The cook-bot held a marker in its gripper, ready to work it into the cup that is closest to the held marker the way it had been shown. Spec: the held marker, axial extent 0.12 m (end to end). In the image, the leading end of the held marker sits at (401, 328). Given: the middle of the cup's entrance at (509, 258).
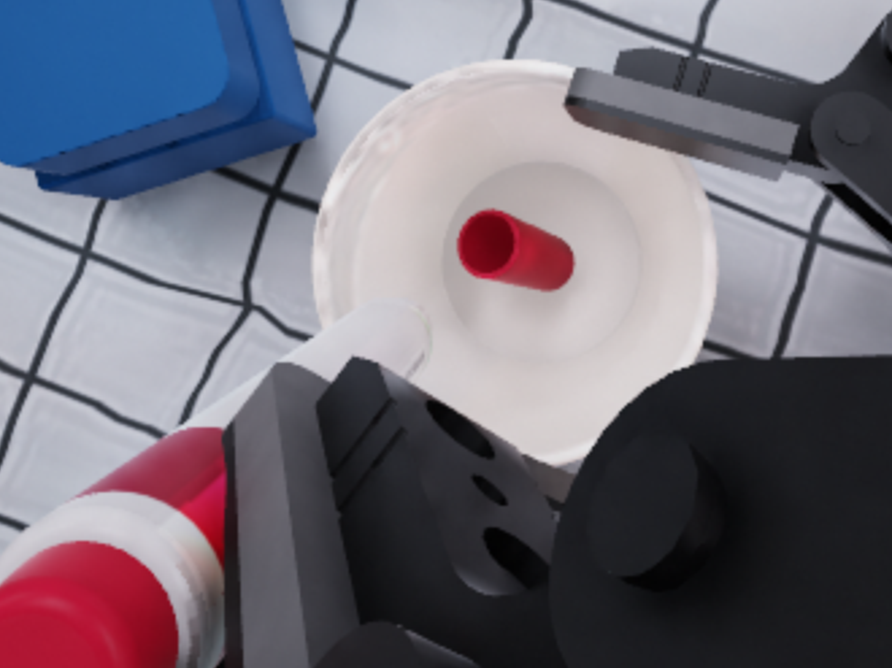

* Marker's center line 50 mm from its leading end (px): (335, 393)
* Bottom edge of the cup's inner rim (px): (509, 455)
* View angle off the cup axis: 5.3°
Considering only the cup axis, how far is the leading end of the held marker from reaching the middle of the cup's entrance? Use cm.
Hard to tell from nearly end-on: roughly 0 to 1.7 cm. A look from the side would settle it.
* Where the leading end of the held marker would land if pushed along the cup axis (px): (406, 326)
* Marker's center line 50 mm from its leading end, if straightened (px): (322, 355)
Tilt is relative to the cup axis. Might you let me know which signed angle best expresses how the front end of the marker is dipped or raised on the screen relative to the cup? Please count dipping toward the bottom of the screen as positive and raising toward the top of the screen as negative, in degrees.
-5.6°
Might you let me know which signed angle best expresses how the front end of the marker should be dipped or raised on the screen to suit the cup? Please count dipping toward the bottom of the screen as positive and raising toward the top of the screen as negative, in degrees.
+5.6°
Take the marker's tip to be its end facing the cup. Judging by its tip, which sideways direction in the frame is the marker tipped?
Left
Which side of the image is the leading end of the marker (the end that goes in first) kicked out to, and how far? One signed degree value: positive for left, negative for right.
2.0°
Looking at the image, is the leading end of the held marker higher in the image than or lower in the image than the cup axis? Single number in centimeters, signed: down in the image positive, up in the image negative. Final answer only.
+1.2
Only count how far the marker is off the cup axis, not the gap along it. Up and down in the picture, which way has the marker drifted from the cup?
Down
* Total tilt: 5.9°
